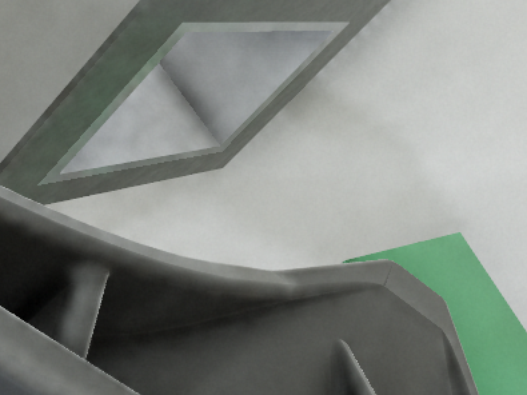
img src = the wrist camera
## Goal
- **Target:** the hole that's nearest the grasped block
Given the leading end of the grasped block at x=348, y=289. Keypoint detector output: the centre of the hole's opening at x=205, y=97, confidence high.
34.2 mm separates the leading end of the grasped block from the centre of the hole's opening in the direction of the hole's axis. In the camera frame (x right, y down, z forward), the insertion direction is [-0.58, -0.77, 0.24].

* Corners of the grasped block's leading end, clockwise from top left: x=222, y=354, x=345, y=259, x=460, y=231, x=350, y=312
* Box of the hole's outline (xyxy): [58, 30, 334, 174]
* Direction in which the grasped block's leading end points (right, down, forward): [-0.51, -0.81, 0.29]
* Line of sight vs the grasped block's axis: 81 deg
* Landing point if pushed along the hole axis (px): x=223, y=122
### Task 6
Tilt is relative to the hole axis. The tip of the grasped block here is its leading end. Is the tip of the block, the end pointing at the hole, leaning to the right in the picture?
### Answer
Yes
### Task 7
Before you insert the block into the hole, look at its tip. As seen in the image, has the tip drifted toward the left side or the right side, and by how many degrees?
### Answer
The right side, 5 degrees
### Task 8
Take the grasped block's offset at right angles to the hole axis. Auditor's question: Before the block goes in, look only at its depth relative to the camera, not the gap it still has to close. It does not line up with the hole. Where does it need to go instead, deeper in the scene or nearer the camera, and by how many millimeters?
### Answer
Nearer the camera, 15.4 mm
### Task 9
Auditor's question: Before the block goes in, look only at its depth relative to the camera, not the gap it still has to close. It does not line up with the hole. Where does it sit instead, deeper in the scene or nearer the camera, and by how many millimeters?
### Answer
Deeper in the scene, 15.4 mm
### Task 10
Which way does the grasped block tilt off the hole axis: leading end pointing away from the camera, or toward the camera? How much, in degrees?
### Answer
2 deg away
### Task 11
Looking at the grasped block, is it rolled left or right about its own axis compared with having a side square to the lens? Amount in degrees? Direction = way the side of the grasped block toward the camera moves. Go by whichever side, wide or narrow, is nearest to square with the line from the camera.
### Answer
30 deg left
